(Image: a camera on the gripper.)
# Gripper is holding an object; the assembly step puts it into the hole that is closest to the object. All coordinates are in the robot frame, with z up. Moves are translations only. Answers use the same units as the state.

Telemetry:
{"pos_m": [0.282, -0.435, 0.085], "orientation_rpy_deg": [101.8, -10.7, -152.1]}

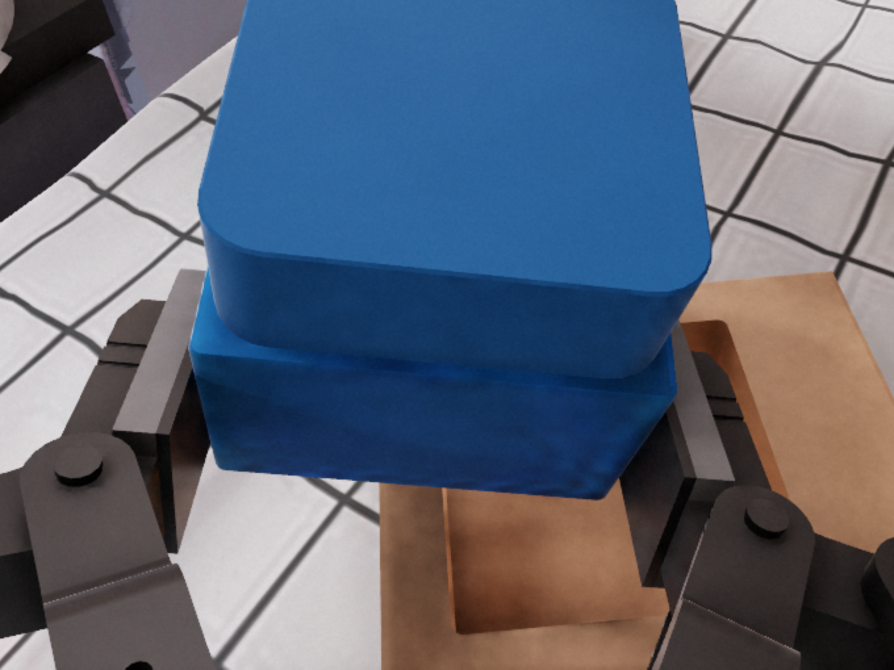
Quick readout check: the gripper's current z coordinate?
0.085
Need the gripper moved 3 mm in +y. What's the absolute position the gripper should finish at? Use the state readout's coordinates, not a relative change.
[0.282, -0.432, 0.085]
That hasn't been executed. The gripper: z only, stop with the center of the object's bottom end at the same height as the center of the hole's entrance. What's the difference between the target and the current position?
[0.000, 0.000, -0.032]
